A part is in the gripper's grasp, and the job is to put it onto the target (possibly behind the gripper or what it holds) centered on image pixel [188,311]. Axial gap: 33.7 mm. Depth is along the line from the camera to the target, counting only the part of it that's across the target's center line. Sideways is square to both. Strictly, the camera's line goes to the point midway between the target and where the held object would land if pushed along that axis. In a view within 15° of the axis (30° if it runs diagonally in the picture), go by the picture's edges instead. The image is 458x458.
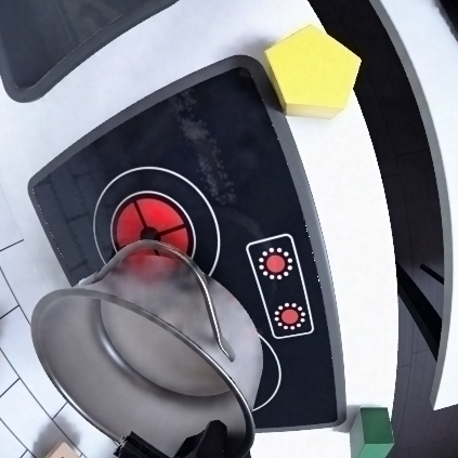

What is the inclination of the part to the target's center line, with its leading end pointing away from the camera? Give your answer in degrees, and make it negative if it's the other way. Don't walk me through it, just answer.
-4.6

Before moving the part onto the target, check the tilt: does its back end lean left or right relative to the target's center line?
Left

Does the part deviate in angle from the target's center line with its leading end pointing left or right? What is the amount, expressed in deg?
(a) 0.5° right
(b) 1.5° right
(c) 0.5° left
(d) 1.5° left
b

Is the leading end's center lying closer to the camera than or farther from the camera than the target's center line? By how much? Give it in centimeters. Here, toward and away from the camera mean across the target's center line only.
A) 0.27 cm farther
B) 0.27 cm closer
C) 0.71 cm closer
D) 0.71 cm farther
B

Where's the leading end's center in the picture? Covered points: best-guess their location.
x=171, y=336

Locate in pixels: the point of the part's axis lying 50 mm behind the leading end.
x=127, y=400

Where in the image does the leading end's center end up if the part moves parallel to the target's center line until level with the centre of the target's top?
x=189, y=308
